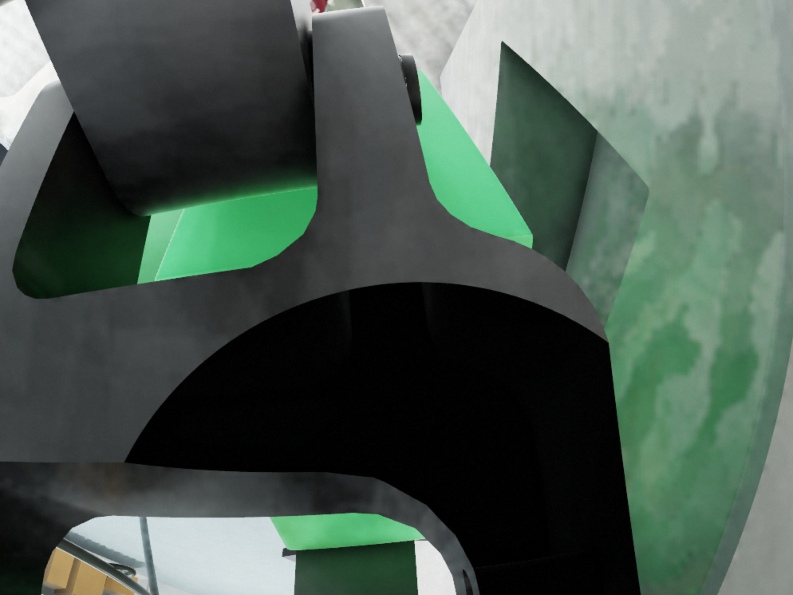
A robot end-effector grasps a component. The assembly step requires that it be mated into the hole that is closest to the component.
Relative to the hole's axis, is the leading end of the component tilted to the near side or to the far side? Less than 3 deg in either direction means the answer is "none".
none

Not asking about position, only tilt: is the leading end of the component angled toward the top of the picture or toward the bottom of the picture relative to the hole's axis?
up

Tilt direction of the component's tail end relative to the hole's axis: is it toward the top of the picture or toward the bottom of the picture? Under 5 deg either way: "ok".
down

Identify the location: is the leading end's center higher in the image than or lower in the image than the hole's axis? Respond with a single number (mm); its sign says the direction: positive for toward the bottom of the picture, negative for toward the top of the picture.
+3

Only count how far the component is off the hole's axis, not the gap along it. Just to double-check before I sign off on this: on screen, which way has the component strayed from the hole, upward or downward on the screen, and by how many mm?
Downward, 3 mm

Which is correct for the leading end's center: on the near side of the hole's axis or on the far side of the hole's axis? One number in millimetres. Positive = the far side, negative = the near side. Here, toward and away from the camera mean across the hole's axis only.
+5

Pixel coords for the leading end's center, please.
[463, 293]

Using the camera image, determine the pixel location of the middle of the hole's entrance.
[517, 277]

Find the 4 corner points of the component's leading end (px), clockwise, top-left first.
[423, 69], [533, 231], [485, 531], [436, 315]

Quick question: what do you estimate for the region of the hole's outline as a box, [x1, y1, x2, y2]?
[469, 39, 650, 543]

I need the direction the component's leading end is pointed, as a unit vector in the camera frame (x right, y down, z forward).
[0.99, -0.12, -0.10]

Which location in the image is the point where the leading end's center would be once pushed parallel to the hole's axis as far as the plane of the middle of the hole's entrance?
[509, 294]
